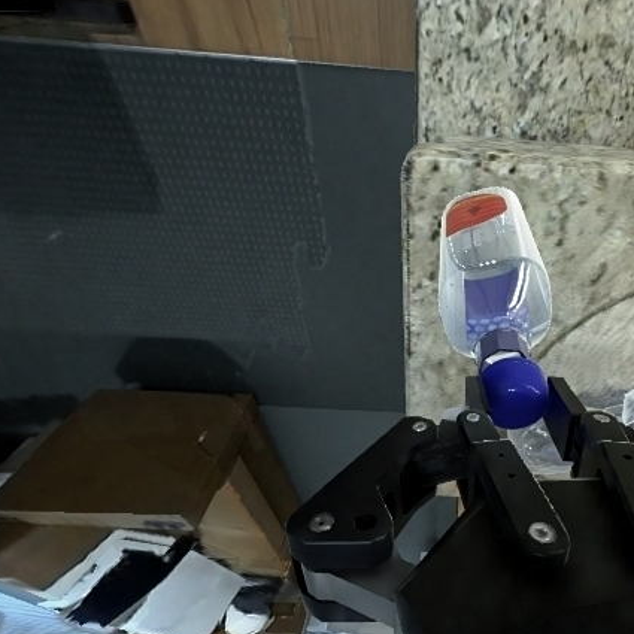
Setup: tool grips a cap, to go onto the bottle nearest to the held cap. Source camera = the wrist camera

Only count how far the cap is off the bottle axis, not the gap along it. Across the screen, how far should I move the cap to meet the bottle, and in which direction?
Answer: 1.9 mm to the left
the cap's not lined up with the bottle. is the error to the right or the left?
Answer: to the right
